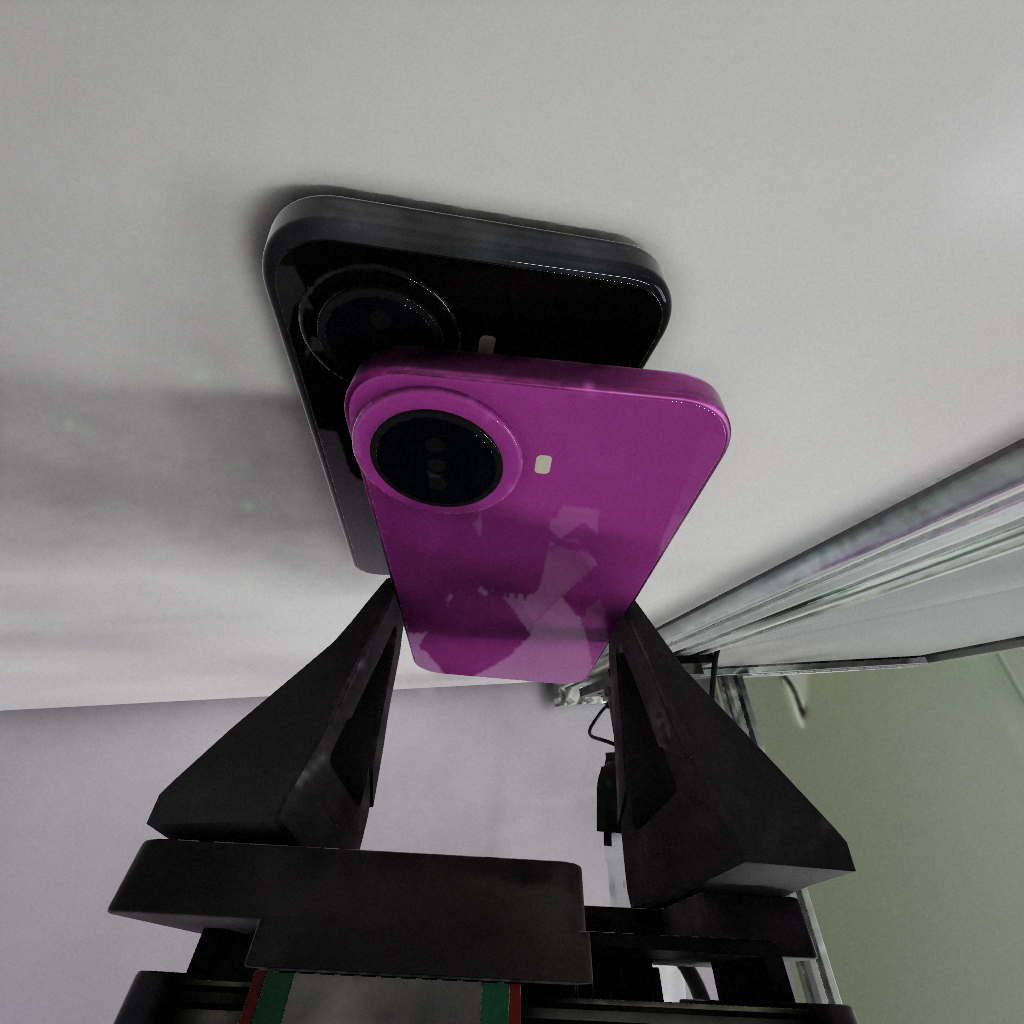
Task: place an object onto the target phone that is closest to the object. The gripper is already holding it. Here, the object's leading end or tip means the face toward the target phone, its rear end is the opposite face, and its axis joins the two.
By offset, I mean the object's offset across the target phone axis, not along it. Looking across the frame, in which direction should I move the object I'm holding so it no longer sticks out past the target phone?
To the left.
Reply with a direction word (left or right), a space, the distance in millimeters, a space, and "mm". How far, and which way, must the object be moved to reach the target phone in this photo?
left 16.6 mm
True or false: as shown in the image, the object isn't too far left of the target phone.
True
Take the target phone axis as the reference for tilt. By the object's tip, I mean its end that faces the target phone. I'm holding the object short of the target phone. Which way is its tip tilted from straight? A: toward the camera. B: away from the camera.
B
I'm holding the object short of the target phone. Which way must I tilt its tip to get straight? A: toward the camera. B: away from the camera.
A
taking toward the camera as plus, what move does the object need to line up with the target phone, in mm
+12.9 mm
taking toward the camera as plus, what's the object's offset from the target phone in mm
-12.9 mm
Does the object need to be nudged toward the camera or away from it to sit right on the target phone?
Toward it
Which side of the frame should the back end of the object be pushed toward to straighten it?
Right
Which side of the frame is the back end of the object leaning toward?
Left
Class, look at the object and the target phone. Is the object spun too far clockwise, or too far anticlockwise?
anticlockwise
